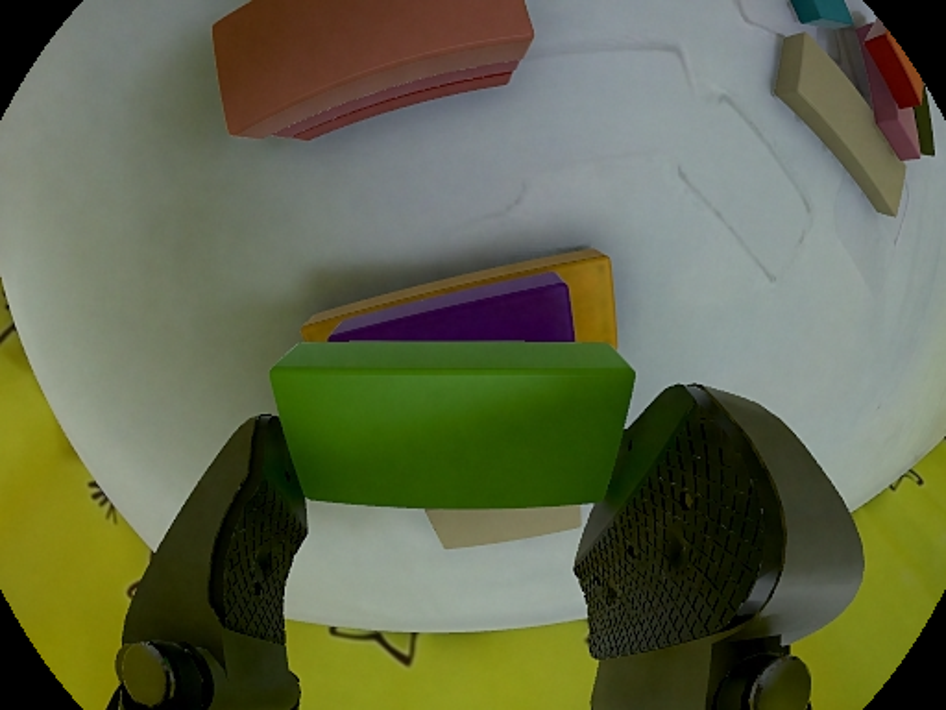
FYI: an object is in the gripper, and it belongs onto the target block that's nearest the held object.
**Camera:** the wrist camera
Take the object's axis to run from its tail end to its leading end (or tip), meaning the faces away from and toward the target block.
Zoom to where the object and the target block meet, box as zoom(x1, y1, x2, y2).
zoom(210, 140, 680, 610)
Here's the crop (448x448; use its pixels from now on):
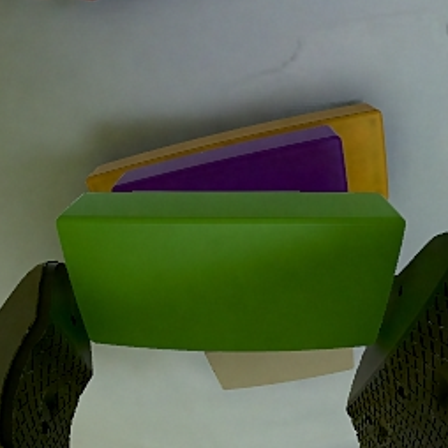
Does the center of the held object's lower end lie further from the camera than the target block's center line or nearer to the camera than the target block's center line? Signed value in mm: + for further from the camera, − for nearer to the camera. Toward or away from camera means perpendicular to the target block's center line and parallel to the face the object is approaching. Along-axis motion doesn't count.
-0.5
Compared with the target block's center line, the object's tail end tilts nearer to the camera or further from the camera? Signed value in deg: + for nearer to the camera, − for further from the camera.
3
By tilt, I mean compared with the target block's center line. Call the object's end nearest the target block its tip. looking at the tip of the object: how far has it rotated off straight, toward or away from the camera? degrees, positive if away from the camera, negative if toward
+3°
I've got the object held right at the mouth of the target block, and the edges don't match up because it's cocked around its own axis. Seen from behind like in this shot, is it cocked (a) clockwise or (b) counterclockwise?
a
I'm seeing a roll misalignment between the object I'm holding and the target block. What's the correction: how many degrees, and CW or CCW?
13° CCW
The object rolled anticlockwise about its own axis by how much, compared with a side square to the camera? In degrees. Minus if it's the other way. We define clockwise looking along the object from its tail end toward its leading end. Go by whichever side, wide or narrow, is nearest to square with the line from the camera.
4
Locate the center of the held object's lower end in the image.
(230, 258)
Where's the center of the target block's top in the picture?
(233, 215)
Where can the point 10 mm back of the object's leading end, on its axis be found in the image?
(228, 287)
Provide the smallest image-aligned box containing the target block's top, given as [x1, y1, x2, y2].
[106, 134, 355, 279]
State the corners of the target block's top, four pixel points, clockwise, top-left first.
(106, 187), (343, 134), (355, 239), (147, 279)
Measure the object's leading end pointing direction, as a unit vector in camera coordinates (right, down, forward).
[-0.01, -0.39, 0.92]
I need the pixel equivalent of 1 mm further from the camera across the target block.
3.5
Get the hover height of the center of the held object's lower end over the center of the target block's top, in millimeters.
19.5
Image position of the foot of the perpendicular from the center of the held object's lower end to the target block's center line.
(230, 259)
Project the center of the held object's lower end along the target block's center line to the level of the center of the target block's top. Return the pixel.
(234, 213)
